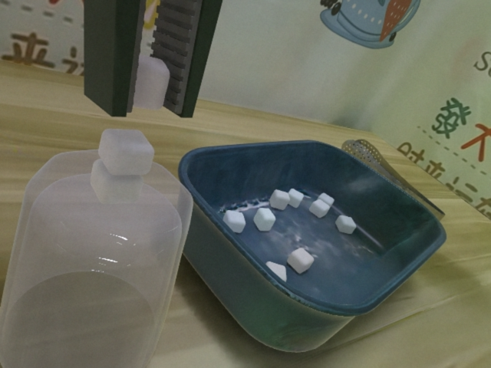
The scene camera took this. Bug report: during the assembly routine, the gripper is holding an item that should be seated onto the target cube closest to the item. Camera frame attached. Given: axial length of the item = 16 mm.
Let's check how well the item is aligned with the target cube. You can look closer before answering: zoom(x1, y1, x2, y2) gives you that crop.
zoom(40, 20, 200, 180)
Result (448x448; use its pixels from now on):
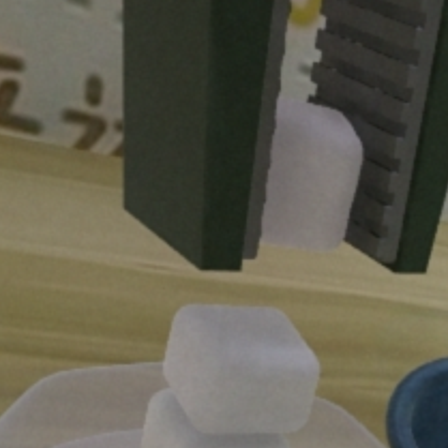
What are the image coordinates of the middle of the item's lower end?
[271, 232]
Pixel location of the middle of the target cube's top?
[251, 328]
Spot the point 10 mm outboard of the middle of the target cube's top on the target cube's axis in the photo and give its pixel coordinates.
[268, 261]
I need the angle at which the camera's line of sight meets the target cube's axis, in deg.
63
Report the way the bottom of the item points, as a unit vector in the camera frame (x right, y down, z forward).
[-0.33, 0.81, 0.48]
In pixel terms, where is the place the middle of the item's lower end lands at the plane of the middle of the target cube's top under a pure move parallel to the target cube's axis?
[249, 320]
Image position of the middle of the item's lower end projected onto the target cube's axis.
[273, 239]
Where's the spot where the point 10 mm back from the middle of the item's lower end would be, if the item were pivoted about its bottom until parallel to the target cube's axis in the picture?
[289, 159]
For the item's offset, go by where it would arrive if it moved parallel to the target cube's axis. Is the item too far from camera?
Yes
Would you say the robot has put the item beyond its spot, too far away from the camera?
Yes
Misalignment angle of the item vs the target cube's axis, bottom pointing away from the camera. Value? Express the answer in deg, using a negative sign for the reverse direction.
0
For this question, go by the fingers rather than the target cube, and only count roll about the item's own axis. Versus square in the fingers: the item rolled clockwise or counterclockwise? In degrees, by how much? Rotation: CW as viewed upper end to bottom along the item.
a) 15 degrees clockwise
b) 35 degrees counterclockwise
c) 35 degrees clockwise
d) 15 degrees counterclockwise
a
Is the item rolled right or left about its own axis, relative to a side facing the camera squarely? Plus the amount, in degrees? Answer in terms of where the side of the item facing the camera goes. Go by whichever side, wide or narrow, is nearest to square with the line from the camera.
15 degrees right
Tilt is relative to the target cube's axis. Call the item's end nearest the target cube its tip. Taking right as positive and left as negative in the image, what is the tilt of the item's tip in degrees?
2°
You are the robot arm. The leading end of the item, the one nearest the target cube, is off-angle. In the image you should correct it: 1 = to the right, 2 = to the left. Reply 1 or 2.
2
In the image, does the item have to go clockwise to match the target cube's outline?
No.
